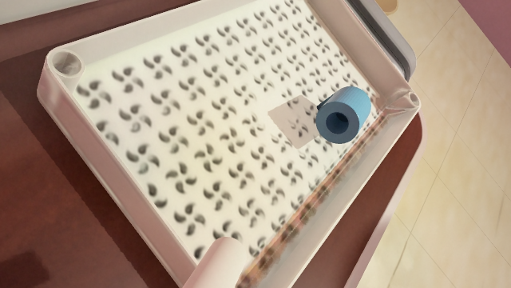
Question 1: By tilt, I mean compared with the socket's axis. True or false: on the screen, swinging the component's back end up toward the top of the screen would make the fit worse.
True
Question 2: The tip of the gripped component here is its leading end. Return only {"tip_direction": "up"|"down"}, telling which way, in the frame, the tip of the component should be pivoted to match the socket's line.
{"tip_direction": "up"}
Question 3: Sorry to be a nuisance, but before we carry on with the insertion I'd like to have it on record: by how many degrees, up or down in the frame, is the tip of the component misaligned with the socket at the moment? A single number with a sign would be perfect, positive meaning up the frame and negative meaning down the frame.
-11°
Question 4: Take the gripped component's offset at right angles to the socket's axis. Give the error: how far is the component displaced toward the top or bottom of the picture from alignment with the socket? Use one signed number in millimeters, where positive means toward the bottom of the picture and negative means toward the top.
-3 mm
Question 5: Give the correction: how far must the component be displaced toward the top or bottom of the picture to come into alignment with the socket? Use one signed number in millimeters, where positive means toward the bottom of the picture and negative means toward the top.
+3 mm
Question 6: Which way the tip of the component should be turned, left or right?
It should be turned to the right.
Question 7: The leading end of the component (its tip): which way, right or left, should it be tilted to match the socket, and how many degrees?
Right, 13°
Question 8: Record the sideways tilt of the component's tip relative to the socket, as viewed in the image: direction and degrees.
Left, 13°
